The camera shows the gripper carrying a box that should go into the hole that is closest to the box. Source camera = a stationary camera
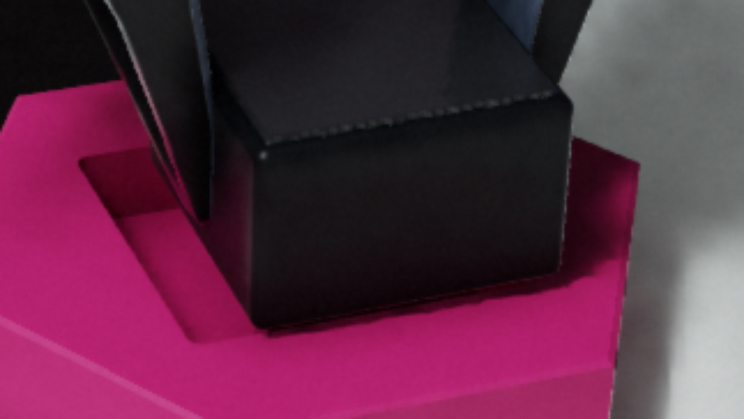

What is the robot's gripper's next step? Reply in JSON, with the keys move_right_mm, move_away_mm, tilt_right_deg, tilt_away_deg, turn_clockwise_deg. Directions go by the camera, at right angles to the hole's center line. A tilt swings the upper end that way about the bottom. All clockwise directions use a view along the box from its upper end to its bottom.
{"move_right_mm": -8.0, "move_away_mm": 2.4, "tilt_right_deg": 1, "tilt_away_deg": 1, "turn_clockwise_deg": -1}
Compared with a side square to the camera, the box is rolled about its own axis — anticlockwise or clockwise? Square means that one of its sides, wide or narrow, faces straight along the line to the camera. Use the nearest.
Anticlockwise
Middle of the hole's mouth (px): [296, 219]
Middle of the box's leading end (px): [350, 218]
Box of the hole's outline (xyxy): [73, 107, 532, 346]
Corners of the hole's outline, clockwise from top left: [73, 158], [389, 107], [532, 283], [191, 346]
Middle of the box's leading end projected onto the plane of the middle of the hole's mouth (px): [349, 229]
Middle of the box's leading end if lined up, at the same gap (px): [297, 208]
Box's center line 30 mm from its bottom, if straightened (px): [359, 41]
